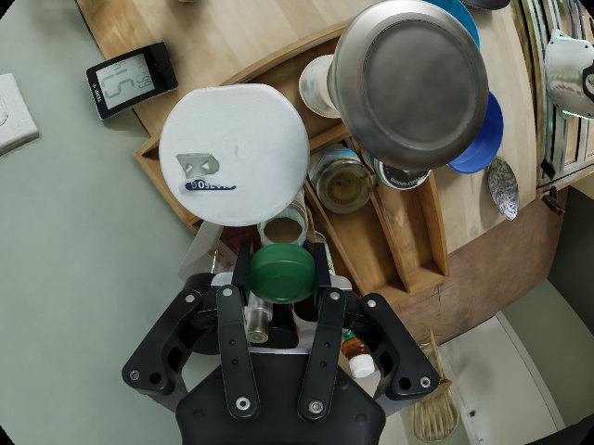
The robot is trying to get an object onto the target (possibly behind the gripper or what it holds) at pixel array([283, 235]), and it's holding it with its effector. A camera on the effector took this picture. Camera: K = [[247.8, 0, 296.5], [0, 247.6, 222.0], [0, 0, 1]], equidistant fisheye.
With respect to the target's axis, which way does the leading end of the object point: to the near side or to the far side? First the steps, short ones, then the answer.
If it were straight, the object would be seen about 40° from end-on
It's seen about 47° from end-on
Its rear end leans 47 - 40 = 7° to the far side, so its leading end points to the near side
So: Near side

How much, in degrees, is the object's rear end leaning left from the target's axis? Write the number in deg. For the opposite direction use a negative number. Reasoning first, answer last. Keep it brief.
Leading end at [282, 266]
10 mm back along its center line: [282, 278]
If it were straight, that would be at [282, 276]
The difference has a component of 0.0 px left
At about 1.68 px/mm, that's 0.0 / 1.68 = 0.0 mm
Its rear end leans asin(0.0 / 10) = 0° that way
So: 0
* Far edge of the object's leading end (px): [282, 285]
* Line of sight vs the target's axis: 33 degrees
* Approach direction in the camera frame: [-0.06, -0.50, 0.86]
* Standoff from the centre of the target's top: 35.0 mm
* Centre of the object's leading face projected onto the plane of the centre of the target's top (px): [282, 235]
